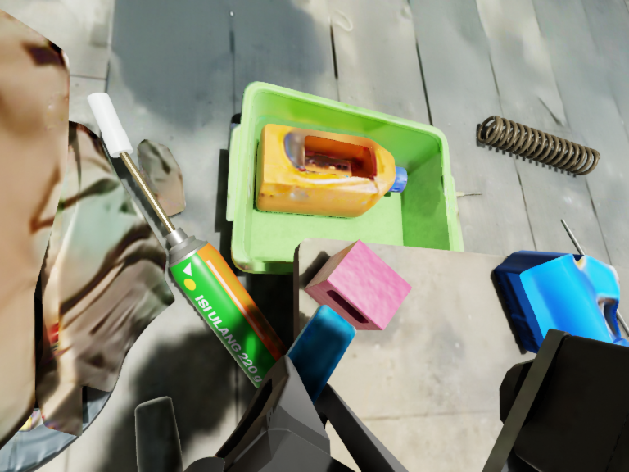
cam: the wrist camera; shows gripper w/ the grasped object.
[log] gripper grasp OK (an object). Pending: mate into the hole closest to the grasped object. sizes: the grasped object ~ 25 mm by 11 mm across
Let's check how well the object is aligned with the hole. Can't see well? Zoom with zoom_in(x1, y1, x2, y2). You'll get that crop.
zoom_in(250, 250, 430, 430)
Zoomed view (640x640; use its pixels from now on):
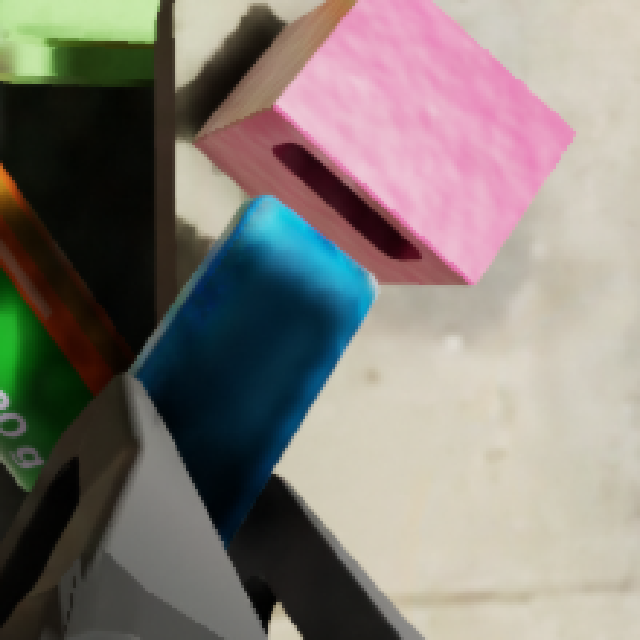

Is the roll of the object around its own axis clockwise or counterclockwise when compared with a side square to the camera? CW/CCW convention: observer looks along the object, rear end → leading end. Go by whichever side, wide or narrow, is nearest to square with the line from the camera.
clockwise

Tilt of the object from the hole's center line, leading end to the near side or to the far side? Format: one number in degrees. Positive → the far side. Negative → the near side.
1

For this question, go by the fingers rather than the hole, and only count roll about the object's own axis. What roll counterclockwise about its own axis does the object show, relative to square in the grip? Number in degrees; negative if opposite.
8

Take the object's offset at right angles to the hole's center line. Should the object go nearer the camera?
No
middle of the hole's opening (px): [344, 202]
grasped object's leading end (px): [316, 236]
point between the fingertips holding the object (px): [177, 456]
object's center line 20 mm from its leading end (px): [247, 345]
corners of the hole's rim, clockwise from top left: [266, 148], [295, 139], [429, 259], [390, 260]
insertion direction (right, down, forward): [0.61, -0.70, 0.37]
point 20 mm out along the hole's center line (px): [275, 295]
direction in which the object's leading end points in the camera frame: [0.56, -0.73, 0.40]
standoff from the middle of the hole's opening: 1.13 cm
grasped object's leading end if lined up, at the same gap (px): [306, 254]
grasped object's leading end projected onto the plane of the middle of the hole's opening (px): [357, 181]
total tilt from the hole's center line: 4°
